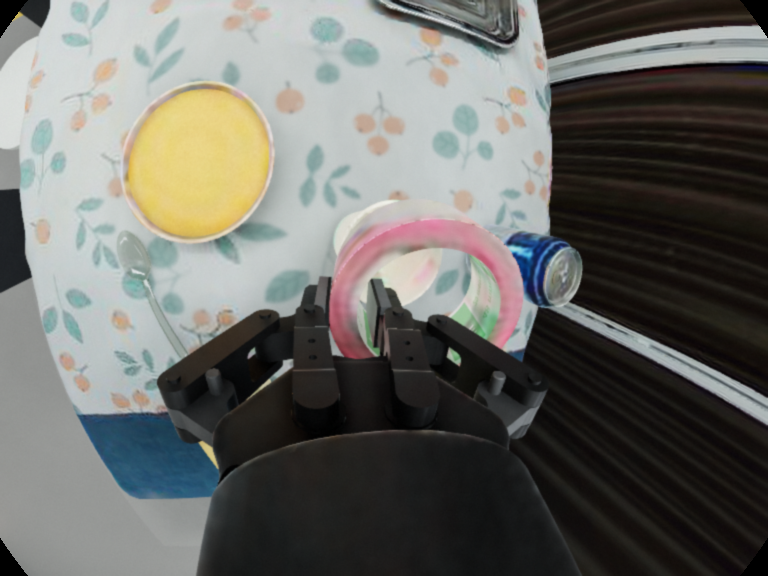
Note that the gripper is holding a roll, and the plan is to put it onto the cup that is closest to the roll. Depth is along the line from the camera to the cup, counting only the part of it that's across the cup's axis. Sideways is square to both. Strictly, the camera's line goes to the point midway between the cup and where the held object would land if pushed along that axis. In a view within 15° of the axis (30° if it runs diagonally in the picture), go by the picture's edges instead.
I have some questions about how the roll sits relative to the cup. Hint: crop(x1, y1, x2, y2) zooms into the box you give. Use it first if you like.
crop(270, 130, 560, 420)
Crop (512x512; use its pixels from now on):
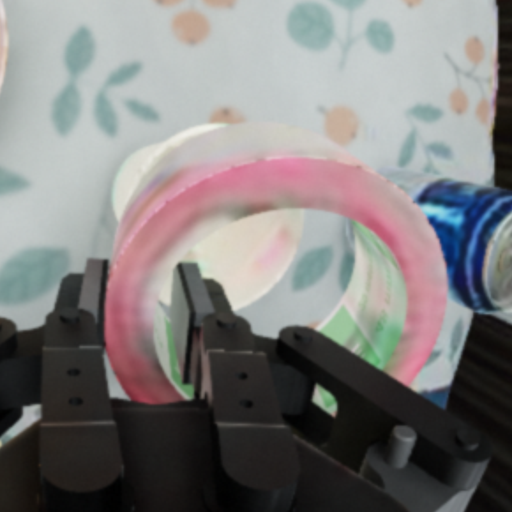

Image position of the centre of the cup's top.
(220, 222)

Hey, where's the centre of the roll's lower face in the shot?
(256, 265)

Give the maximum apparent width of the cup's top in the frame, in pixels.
196

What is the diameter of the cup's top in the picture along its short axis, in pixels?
178

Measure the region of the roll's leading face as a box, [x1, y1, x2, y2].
[112, 121, 390, 382]

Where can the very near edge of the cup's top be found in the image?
(134, 176)

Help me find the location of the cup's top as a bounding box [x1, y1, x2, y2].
[122, 124, 305, 315]

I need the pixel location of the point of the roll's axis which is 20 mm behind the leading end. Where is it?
(268, 291)

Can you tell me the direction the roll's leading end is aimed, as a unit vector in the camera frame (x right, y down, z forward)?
[-0.11, -0.45, 0.89]

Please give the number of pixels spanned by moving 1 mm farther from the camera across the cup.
2.3

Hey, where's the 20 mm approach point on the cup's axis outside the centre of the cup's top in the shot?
(241, 232)

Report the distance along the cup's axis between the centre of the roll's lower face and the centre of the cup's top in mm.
23 mm

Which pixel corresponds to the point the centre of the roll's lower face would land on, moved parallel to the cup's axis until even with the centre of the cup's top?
(231, 251)

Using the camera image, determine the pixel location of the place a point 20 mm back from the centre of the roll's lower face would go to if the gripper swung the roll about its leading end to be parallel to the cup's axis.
(282, 281)

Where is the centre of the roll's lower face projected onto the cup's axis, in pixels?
(244, 234)

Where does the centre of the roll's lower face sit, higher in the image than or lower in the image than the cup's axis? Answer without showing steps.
lower

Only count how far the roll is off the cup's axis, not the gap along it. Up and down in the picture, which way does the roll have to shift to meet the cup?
Up

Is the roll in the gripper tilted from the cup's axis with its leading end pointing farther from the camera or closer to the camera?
farther

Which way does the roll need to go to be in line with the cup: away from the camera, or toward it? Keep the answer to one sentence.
It needs to go toward the camera.

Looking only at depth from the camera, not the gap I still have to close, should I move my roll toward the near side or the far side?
Toward the near side.

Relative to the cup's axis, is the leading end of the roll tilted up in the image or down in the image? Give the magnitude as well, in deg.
15 degrees up
